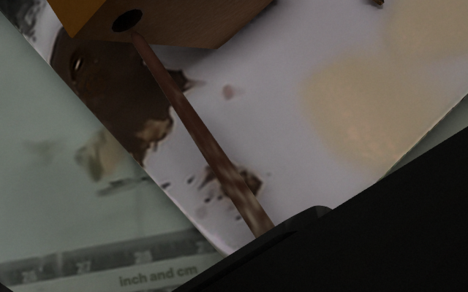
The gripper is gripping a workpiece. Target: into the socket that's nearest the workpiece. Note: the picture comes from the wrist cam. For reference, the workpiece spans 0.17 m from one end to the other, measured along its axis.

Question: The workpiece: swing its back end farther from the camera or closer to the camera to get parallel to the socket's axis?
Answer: closer
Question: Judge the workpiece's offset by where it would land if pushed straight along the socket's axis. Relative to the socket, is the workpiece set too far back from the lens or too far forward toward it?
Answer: Too far back from the lens, 5.9 mm.
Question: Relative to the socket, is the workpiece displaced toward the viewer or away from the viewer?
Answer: Away from the viewer
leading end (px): [133, 33]
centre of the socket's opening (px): [127, 21]
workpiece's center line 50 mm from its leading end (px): [242, 197]
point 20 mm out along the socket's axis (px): [171, 87]
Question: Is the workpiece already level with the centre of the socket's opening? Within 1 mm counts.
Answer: yes
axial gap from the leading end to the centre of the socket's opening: 0.8 mm
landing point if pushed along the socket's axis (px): [131, 30]
